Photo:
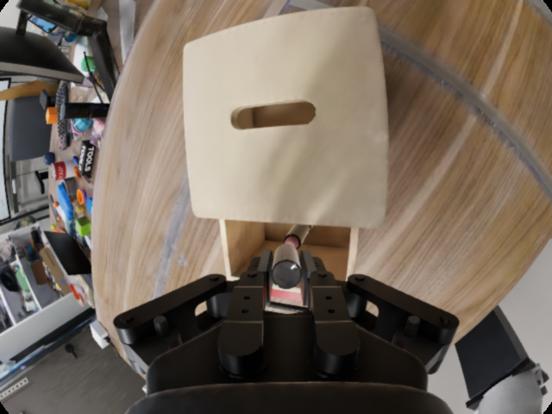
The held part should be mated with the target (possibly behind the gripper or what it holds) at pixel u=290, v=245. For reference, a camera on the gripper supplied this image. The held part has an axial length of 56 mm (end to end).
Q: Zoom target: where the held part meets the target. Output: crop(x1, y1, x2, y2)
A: crop(240, 200, 340, 300)
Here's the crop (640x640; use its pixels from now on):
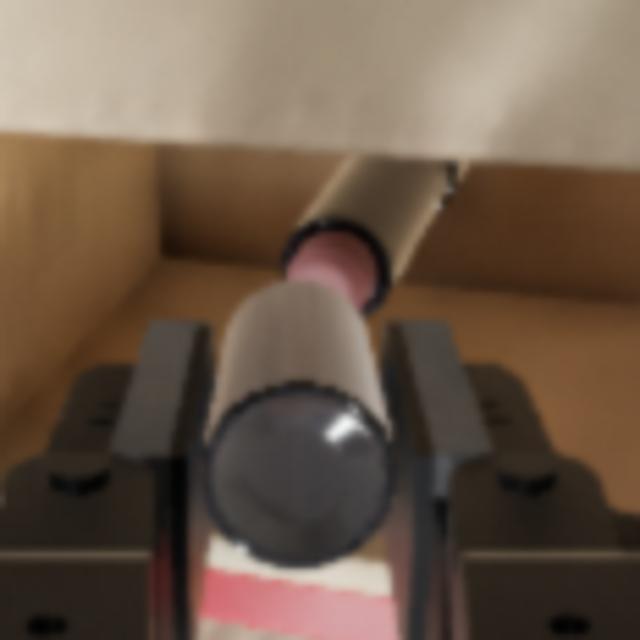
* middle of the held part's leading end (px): [296, 351]
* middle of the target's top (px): [322, 291]
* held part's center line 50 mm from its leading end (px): [299, 461]
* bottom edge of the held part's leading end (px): [295, 421]
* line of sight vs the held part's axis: 12°
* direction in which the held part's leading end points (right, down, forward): [0.04, 0.00, 1.00]
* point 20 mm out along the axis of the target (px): [276, 357]
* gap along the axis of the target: 13 mm
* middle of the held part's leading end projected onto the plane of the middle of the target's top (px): [323, 311]
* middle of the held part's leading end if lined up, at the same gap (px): [294, 331]
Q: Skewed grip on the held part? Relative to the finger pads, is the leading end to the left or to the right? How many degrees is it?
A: 0°
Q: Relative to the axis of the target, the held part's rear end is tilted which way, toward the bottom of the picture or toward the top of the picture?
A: up
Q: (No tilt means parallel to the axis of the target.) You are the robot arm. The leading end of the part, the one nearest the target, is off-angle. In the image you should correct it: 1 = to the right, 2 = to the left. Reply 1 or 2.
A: 1
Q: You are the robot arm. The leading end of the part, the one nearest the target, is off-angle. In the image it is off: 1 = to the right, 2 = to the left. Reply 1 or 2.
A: 2
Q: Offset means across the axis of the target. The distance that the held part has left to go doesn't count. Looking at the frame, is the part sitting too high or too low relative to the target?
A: Too low
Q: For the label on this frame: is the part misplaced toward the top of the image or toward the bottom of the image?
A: Bottom
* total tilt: 23°
